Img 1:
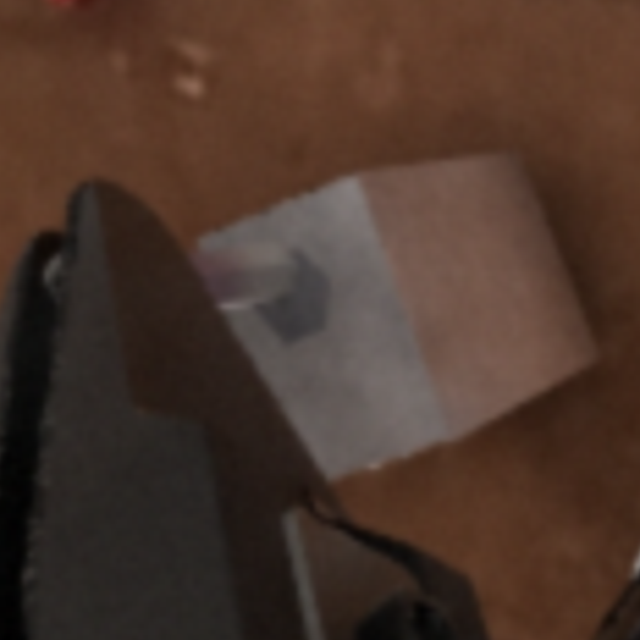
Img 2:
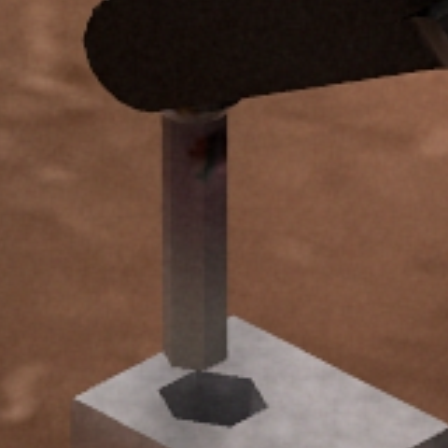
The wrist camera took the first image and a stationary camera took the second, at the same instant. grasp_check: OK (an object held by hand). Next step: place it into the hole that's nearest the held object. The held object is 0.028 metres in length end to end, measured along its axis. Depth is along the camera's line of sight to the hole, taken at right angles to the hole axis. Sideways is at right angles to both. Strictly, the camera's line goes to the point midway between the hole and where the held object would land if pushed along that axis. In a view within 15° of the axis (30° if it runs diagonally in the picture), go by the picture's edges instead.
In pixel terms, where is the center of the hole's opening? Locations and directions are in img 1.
x=291, y=294
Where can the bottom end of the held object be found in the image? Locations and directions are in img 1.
x=272, y=272
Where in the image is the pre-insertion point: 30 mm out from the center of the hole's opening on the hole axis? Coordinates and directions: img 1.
x=94, y=347
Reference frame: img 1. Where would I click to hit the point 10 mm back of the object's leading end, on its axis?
x=213, y=280
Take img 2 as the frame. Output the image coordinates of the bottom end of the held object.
x=195, y=355
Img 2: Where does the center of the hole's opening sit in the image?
x=213, y=398
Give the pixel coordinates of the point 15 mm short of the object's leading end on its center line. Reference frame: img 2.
x=194, y=161
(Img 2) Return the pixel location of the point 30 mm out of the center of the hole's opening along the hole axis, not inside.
x=220, y=14
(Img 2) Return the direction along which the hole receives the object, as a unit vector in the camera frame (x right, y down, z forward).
[-0.03, 0.88, 0.47]
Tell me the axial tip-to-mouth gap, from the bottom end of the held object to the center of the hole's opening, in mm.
2.5 mm
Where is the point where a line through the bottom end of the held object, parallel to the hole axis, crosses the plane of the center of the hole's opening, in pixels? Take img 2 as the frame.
x=194, y=386
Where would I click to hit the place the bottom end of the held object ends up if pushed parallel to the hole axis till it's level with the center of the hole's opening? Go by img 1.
x=285, y=268
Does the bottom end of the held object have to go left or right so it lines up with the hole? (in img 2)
right
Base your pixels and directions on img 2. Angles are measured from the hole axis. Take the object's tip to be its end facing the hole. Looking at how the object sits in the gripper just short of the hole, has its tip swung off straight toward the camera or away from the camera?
Its tip has swung 2° toward the camera.
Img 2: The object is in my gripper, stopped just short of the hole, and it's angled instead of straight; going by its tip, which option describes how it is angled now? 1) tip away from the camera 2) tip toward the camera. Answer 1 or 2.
2
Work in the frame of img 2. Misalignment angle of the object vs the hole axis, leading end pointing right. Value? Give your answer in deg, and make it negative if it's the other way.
+1
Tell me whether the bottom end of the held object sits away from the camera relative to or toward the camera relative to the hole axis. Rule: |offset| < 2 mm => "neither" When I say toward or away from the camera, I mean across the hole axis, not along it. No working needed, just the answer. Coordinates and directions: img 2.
neither
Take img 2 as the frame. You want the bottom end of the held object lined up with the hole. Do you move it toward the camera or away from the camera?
toward
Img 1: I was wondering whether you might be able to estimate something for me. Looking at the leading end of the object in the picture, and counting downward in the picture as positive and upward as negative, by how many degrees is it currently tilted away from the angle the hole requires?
+2°
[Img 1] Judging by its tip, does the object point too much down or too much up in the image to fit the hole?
down
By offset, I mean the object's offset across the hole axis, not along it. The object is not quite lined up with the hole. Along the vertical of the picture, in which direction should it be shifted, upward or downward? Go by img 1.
Downward
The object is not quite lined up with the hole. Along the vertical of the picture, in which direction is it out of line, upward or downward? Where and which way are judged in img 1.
Upward
